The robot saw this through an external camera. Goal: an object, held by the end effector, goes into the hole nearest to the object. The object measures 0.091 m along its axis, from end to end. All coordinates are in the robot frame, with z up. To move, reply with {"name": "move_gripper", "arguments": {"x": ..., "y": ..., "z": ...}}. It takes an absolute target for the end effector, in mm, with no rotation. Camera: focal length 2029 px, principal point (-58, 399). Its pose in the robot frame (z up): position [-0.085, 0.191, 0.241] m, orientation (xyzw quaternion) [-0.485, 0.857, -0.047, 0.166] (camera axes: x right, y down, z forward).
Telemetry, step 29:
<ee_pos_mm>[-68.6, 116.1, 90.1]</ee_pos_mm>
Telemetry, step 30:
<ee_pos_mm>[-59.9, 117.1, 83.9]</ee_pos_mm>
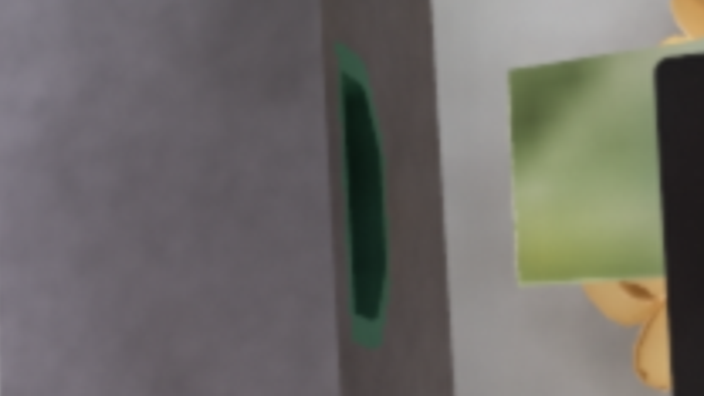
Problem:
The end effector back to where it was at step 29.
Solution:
{"name": "move_gripper", "arguments": {"x": -68.6, "y": 116.1, "z": 90.1}}
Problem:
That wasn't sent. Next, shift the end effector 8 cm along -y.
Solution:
{"name": "move_gripper", "arguments": {"x": -59.9, "y": 37.1, "z": 83.9}}
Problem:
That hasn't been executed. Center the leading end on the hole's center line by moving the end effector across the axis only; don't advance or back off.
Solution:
{"name": "move_gripper", "arguments": {"x": -59.8, "y": 117.0, "z": 83.9}}
